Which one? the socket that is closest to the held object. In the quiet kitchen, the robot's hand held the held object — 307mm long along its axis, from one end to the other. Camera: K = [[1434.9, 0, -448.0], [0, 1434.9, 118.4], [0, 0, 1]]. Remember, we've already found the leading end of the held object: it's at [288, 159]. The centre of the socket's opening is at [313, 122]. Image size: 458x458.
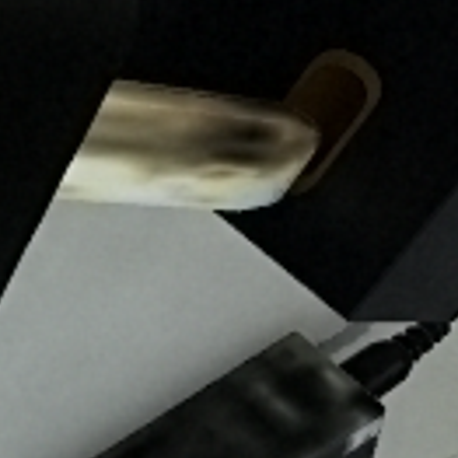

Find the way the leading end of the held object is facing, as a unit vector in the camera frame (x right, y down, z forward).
[0.86, 0.08, 0.51]

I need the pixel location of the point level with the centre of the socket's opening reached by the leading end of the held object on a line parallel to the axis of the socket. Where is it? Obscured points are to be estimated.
[291, 160]

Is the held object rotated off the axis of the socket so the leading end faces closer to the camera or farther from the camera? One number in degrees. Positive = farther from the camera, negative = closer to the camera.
-4

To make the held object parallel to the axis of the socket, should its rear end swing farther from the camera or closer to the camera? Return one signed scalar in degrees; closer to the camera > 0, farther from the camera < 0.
+4

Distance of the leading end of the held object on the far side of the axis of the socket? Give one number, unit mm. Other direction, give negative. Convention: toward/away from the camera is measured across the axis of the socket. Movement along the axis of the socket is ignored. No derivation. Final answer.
+2.5

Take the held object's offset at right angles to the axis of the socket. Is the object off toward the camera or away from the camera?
away from the camera

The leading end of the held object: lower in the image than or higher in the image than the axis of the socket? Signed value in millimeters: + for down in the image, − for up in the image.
+6.7

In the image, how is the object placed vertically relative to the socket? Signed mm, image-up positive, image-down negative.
-6.7 mm
